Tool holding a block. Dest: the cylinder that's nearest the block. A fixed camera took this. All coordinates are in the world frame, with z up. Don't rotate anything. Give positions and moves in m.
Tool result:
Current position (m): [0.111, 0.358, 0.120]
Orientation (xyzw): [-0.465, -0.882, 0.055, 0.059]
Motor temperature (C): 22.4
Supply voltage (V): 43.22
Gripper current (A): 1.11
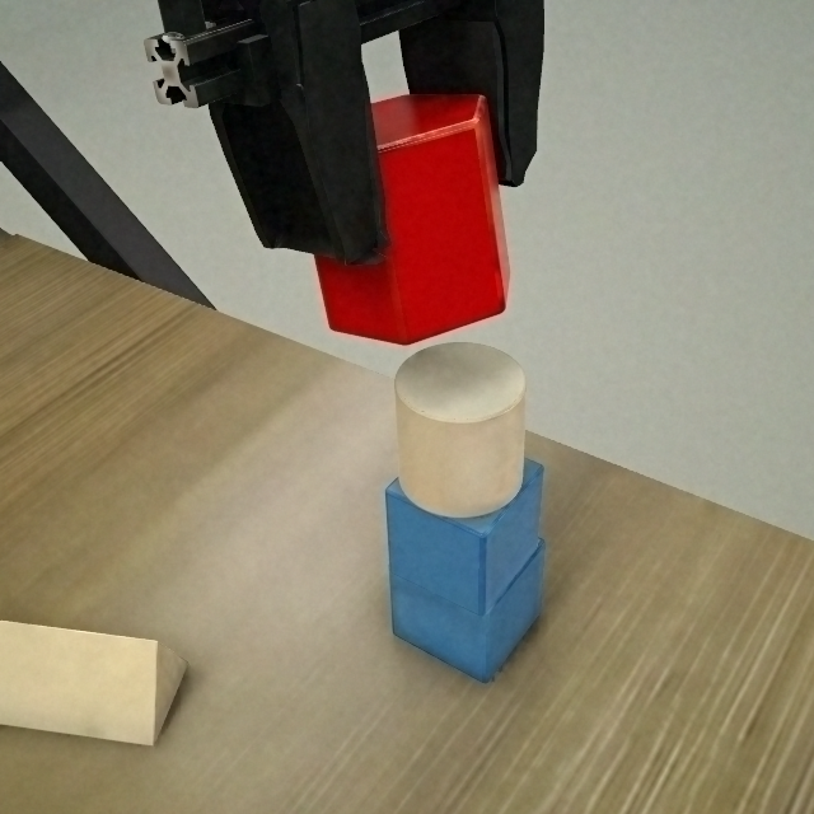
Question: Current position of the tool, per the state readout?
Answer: [0.111, 0.358, 0.120]

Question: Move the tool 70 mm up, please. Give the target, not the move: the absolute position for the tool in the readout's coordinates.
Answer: [0.111, 0.358, 0.190]
